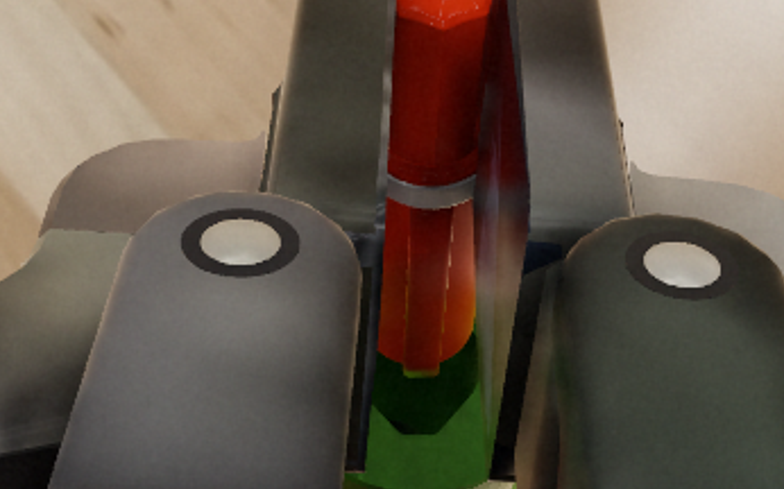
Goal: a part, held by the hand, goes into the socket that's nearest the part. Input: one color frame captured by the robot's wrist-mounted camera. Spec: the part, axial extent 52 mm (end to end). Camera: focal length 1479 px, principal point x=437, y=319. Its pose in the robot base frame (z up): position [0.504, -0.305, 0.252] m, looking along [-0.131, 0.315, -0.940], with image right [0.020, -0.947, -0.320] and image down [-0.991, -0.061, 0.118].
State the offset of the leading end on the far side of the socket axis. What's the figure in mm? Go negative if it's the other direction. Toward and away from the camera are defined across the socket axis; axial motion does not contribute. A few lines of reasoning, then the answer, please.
Leading end at x=418, y=323, socket at x=415, y=365
Gap along the axis ≈ 0.5 mm
Pushed straight in, it lands at x=417, y=326
Its miss has a component of 38.5 px farther from the camera
Scale that way ≈ 8.81 px/mm
Offset = 38.5 / 8.81 = 4.4 mm
Answer: 4.4
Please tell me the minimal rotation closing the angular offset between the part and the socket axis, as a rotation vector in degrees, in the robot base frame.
[4, 1, -3]
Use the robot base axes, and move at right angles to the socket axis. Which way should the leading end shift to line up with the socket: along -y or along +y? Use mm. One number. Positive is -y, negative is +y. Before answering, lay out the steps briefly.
Move right ≈ 0.7 mm, along [-0.23, -0.93, -0.29]
Move farther from the camera ≈ -4.4 mm, along [0.79, 0.00, -0.62]
y: 0.7 × -0.93 + -4.4 × 0.0 = -0.7 mm
Answer: 0.7
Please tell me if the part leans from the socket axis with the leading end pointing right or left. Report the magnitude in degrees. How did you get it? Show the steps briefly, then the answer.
Leading end at x=418, y=323
30 mm back along its center line: x=429, y=159
If it were straight, that would be at x=459, y=160
The difference has a component of 29.2 px left
At about 12.0 px/mm, that's 29.2 / 12.0 = 2.4 mm
Its back end leans asin(2.4 / 30) = 5° that way, so its leading end points right
Answer: Right, 5 deg
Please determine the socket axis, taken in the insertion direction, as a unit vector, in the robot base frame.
[-0.57, 0.37, -0.73]
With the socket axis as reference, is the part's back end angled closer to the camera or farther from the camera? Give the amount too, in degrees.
Closer, 1 deg
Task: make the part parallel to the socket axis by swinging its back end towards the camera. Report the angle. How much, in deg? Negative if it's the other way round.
-1
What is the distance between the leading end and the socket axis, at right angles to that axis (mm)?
4.4 mm
